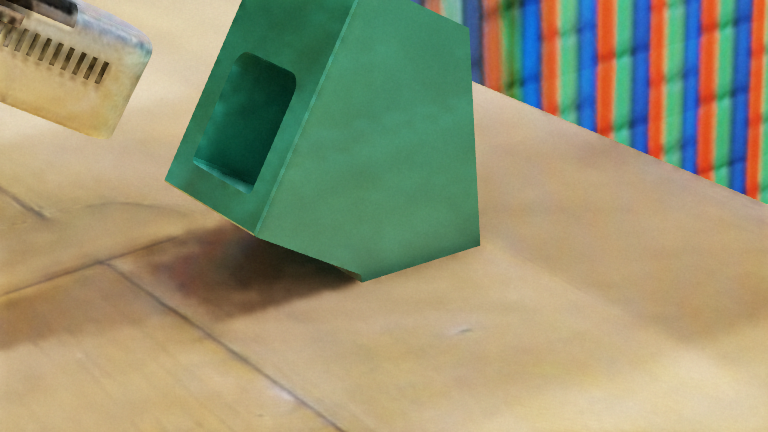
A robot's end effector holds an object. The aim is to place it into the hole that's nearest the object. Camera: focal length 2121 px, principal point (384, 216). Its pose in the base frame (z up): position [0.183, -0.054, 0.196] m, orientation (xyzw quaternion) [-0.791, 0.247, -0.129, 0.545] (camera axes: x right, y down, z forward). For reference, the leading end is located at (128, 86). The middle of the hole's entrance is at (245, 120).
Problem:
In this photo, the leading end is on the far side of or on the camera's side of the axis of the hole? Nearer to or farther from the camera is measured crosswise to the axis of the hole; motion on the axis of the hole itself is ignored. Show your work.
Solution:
Leading end at (128, 86), hole at (245, 120)
Gap along the axis ≈ 31.8 mm
Pushed straight in, it lands at (242, 131)
Its miss has a component of 1.8 px towards the camera
Scale that way ≈ 2.36 px/mm
Offset = 1.8 / 2.36 = 0.8 mm
Answer: camera's side

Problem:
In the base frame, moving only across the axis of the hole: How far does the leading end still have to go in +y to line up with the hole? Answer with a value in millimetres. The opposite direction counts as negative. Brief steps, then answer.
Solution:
Move down in the image ≈ -2.5 mm, along [-0.54, -0.06, -0.84]
Move away from the camera ≈ 0.8 mm, along [-0.03, 1.00, -0.05]
y: -2.5 × -0.06 + 0.8 × 1.0 = 1.0 mm
Answer: 1.0

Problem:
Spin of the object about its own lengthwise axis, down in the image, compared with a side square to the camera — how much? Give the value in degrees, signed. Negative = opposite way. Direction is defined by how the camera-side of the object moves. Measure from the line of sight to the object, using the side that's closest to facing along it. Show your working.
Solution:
Across its leading end, its midline runs from (105, 132) to (151, 38)
Square to the camera, that would run from (108, 135) to (148, 37)
So it's rolled about 9° down in the image
Answer: 9

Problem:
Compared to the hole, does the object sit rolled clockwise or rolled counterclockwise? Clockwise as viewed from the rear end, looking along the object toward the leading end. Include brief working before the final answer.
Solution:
Across its leading end, its midline runs from (105, 132) to (151, 38)
Matched to the hole, that would run from (107, 134) to (149, 37)
So it's rolled about 5° clockwise
Answer: clockwise

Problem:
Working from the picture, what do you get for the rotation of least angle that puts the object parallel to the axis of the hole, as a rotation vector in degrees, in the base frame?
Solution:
[0, 0, 0]

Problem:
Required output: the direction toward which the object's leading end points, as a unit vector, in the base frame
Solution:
[0.84, 0.01, -0.54]

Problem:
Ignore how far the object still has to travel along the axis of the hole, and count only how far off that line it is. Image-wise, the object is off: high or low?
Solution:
Low

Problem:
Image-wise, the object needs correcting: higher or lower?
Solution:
Higher

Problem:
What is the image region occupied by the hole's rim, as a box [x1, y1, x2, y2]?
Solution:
[191, 47, 301, 196]

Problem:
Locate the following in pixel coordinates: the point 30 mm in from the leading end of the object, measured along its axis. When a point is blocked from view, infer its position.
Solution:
(12, 39)

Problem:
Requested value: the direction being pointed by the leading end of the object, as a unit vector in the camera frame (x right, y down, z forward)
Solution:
[0.74, 0.29, 0.61]

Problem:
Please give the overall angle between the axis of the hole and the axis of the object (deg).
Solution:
1°

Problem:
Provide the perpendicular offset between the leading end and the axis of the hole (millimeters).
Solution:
2.6 mm
